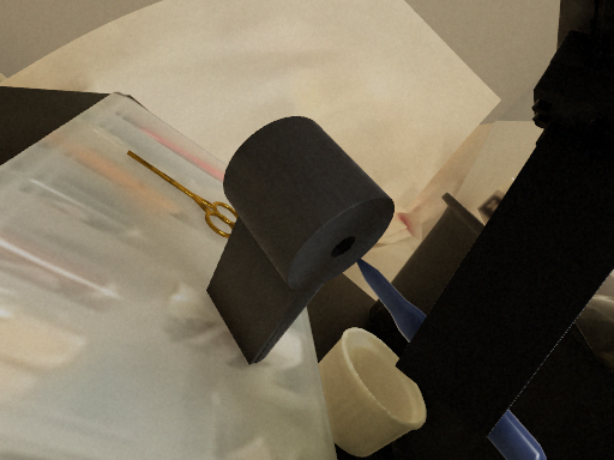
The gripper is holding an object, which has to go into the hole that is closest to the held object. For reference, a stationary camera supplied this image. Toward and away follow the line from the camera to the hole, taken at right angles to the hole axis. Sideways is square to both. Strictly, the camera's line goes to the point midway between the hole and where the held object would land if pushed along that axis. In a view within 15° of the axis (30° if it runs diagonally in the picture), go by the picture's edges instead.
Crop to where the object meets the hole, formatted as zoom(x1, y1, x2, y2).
zoom(290, 210, 460, 380)
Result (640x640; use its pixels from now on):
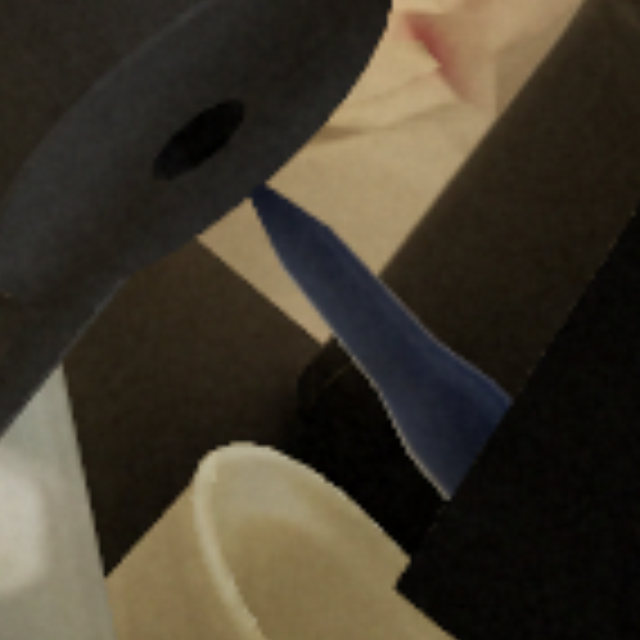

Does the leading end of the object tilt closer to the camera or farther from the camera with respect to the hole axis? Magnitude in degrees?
2° closer

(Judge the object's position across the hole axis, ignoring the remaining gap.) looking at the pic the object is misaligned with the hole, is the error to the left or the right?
to the right

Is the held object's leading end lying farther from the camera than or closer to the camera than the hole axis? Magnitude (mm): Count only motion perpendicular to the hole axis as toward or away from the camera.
1.0 mm closer

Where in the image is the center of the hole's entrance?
[199, 140]

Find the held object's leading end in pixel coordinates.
[256, 189]

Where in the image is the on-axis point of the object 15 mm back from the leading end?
[360, 310]

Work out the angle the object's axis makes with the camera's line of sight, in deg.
74

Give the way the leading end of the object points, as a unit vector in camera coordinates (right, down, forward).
[-0.58, -0.71, 0.41]

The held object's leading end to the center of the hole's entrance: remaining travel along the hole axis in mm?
8.0 mm

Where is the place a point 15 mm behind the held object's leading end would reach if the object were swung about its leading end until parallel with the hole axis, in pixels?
[358, 311]

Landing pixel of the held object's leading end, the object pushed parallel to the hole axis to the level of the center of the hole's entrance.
[206, 129]
